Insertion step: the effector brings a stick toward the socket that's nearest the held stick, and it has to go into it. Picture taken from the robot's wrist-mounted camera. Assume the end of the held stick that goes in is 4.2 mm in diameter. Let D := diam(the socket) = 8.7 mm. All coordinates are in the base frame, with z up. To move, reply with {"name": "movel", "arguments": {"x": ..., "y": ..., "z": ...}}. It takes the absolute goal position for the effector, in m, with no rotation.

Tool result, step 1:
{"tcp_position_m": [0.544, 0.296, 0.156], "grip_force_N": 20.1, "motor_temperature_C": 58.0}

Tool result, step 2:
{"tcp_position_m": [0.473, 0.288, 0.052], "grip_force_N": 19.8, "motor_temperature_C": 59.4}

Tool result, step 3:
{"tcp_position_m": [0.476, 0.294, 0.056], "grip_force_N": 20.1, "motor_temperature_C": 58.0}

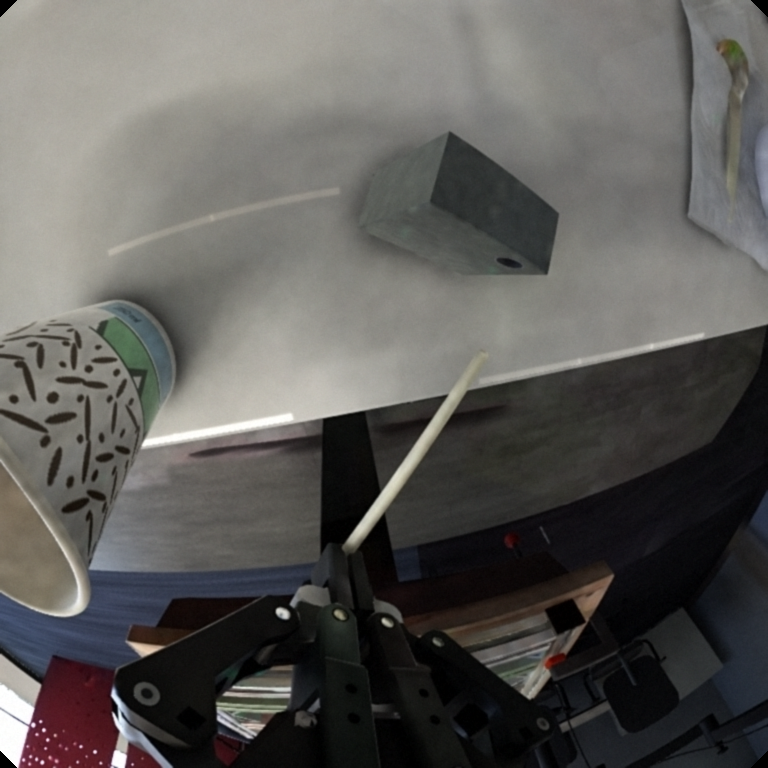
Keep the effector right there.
{"name": "movel", "arguments": {"x": 0.476, "y": 0.294, "z": 0.056}}
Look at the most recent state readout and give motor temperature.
58.0 C
